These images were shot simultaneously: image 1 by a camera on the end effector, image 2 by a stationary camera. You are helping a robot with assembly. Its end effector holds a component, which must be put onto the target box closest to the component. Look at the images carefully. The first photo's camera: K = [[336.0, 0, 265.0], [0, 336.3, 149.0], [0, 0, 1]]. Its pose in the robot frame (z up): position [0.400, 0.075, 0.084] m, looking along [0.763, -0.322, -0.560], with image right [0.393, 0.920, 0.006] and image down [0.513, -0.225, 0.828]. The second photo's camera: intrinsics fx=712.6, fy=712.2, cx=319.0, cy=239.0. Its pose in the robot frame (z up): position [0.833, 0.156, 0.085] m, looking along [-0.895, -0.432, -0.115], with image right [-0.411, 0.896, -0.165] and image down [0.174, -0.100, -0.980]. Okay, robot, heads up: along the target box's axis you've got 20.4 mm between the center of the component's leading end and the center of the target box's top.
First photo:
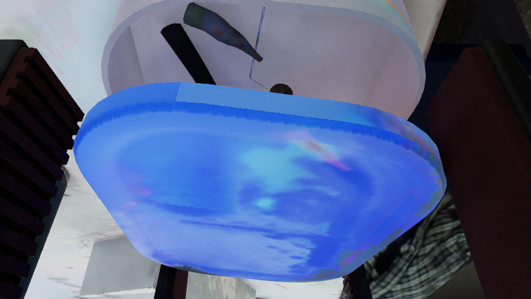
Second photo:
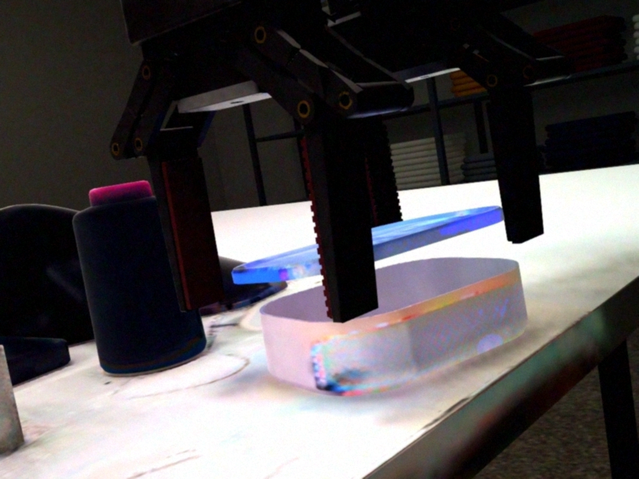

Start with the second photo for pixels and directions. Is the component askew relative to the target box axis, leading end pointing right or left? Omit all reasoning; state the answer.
right

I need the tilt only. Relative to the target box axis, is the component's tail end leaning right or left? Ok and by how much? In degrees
4 degrees left

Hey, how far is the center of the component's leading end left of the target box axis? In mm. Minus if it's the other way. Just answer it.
6.8

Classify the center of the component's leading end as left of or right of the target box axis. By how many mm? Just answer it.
6.8 mm left

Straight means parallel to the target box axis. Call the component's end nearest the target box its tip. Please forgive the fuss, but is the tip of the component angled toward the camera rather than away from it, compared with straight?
Yes

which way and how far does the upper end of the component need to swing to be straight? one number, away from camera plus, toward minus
-3°

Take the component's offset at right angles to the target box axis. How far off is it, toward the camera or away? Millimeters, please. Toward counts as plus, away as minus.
+5.0 mm

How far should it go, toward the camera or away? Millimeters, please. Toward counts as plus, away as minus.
-5.0 mm
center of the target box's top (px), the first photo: (256, 159)
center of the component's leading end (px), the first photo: (252, 218)
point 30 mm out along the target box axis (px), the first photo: (255, 236)
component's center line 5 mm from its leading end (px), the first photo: (251, 232)
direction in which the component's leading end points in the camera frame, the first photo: [0.08, -0.83, 0.55]
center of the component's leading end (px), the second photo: (370, 249)
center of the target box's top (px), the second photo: (390, 284)
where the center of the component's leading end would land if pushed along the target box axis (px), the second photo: (377, 288)
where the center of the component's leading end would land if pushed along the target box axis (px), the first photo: (253, 170)
